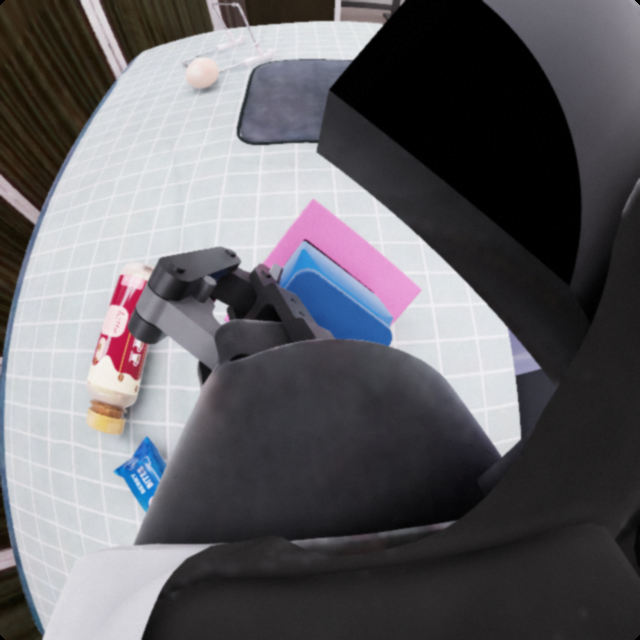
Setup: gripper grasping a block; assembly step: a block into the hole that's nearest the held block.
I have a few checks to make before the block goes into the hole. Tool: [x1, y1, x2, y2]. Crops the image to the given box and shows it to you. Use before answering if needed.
[230, 200, 470, 440]
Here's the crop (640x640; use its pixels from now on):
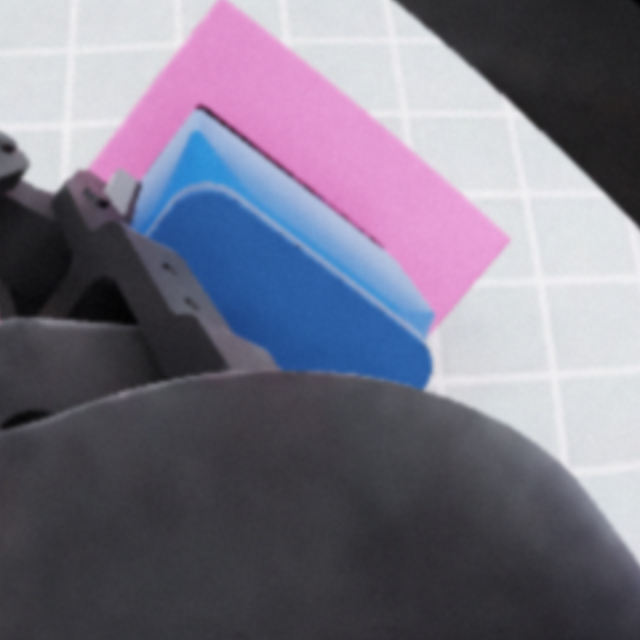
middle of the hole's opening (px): (221, 271)
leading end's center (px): (221, 284)
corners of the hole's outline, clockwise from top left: (199, 102), (387, 249), (241, 420), (54, 294)
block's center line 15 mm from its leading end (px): (223, 305)
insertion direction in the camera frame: [-0.07, -0.36, 0.93]
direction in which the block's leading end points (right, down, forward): [-0.04, -0.36, 0.93]
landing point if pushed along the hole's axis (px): (217, 257)
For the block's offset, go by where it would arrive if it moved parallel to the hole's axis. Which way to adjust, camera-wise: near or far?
Far.
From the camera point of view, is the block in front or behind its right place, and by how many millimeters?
In front, 4.0 mm
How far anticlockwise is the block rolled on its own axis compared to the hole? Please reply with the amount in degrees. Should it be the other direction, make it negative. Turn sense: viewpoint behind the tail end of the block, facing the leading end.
+1
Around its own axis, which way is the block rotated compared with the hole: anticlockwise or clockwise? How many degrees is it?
1° anticlockwise
